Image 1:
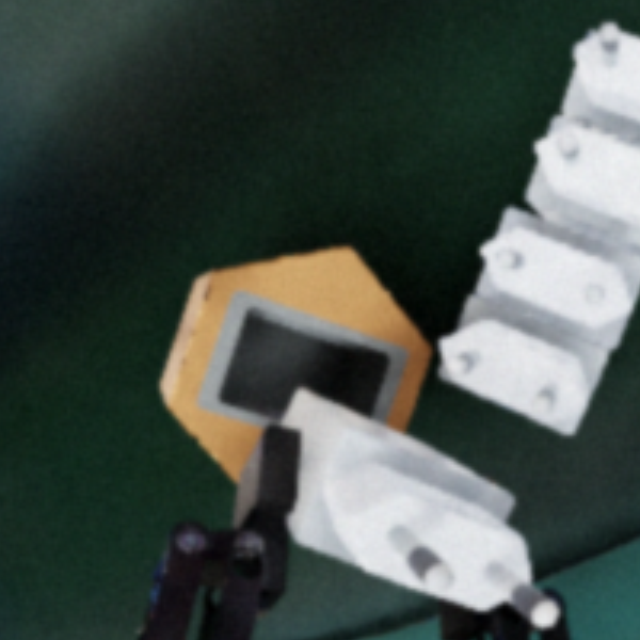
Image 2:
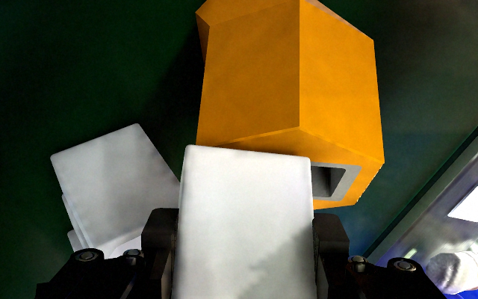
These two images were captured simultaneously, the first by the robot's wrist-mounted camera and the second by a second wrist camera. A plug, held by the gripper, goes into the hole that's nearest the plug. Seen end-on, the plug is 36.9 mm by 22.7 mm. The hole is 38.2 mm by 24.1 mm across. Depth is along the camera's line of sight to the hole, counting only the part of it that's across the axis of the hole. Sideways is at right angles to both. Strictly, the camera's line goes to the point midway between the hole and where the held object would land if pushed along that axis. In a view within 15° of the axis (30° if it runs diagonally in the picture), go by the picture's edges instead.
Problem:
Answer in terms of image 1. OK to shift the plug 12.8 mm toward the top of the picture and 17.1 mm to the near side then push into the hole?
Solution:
No. Swing the plug's tail end 3 degrees toward the top of the picture, pivoting on its leading end. Roll it 7 degrees counterclockwise, as seen from its tail end. Then make that move, and guide it straight in.
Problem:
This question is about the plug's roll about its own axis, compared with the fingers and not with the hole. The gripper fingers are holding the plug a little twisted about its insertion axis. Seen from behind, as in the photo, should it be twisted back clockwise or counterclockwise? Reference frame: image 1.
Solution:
Counterclockwise
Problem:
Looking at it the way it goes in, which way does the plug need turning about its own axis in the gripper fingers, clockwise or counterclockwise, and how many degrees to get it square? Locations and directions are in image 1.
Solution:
9° counterclockwise
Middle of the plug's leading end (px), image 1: [345, 459]
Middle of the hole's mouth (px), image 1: [306, 377]
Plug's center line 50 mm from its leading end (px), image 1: [413, 522]
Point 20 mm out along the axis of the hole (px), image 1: [328, 386]
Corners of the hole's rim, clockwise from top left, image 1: [248, 305], [391, 355], [361, 446], [216, 401]
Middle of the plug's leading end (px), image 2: [242, 167]
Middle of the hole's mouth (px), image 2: [282, 179]
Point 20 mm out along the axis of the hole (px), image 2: [281, 235]
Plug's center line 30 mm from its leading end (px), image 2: [241, 262]
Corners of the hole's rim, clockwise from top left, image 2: [228, 159], [347, 168], [330, 197], [226, 189]
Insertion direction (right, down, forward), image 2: [0.06, -0.88, 0.48]
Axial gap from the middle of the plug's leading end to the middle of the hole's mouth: 4.6 mm
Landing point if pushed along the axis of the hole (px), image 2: [243, 154]
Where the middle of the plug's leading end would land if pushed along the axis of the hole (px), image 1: [339, 455]
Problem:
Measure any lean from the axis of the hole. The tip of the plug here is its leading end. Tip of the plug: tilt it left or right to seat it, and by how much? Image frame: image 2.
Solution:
Right by 2°
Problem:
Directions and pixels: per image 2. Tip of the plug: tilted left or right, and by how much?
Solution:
Left by 2°
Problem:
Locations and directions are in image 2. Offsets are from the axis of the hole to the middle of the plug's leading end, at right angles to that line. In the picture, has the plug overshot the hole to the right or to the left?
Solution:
It has overshot to the left.
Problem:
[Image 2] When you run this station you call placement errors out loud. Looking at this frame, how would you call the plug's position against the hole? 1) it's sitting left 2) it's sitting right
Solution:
1
